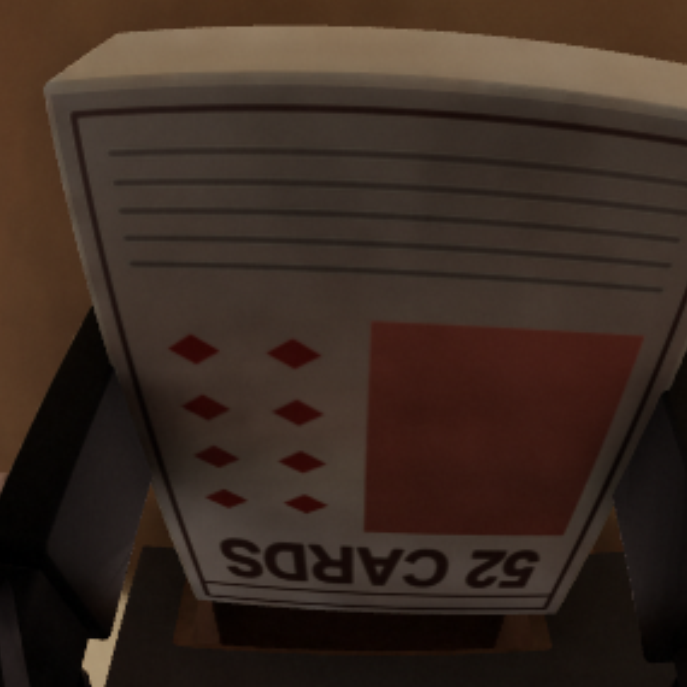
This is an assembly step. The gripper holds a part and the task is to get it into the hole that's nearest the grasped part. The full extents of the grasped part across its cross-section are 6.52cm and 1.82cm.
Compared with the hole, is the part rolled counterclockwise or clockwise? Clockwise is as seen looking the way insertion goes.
Clockwise
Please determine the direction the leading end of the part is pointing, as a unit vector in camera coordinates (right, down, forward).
[-0.05, 0.74, 0.67]
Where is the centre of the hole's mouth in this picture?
[363, 611]
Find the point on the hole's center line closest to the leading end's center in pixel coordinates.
[366, 570]
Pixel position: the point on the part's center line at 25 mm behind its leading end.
[383, 489]
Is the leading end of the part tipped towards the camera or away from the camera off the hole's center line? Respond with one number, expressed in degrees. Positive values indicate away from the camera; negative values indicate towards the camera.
9
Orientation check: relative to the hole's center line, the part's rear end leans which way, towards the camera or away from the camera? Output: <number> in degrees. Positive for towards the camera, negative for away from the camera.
9
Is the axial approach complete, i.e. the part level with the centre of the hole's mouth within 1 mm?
No
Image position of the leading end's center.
[378, 570]
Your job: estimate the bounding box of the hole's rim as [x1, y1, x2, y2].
[190, 567, 534, 646]
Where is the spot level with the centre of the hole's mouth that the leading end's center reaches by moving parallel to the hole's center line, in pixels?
[374, 611]
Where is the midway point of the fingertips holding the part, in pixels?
[390, 346]
